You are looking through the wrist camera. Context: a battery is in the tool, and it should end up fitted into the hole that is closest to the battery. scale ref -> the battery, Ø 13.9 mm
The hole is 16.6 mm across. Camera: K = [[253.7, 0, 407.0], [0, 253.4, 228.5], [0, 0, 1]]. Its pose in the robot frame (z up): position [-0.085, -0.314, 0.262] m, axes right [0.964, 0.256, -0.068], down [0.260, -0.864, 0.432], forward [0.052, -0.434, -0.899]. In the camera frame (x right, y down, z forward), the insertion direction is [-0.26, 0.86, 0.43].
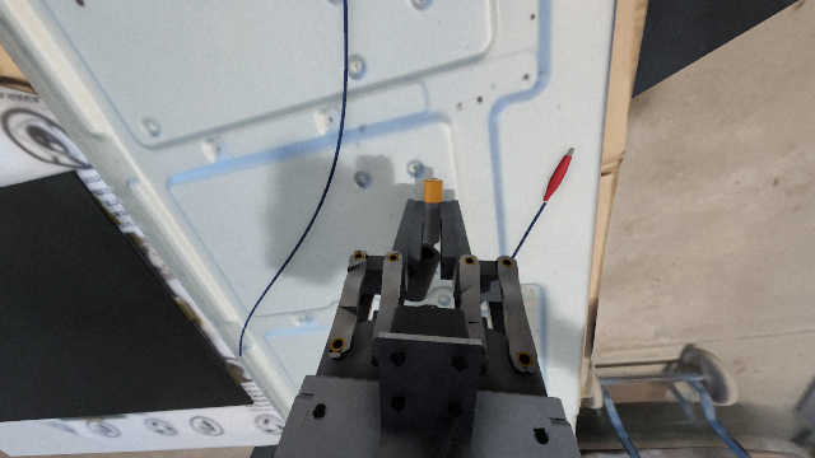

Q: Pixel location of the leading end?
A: [431, 241]

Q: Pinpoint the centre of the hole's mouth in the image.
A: [424, 251]

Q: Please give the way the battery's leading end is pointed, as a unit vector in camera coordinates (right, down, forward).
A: [-0.01, 0.95, 0.32]

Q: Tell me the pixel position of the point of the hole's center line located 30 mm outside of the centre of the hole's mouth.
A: [436, 217]

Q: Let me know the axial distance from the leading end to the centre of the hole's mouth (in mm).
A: 5

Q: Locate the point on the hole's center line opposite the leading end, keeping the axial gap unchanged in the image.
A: [426, 246]

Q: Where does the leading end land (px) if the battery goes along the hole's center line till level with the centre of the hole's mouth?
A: [429, 246]

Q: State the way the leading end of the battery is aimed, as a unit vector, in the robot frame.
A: [0.26, -0.96, 0.12]

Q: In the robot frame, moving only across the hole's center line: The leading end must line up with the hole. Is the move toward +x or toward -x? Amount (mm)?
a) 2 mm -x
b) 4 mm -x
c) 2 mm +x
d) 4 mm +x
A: b

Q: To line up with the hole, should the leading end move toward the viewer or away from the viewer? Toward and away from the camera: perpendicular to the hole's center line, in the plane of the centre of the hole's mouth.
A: Toward

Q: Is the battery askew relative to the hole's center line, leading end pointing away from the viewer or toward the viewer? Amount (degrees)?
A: 4° toward

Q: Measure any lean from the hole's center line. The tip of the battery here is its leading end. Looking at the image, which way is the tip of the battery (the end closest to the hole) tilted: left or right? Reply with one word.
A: right

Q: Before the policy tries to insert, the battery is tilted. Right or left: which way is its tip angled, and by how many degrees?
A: Right, 16 degrees

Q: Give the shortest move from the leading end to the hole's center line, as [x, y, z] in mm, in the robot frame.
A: [-4.1, 0.0, 10.3]

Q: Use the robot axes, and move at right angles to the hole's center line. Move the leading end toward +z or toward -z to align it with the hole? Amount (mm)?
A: 10 mm +z
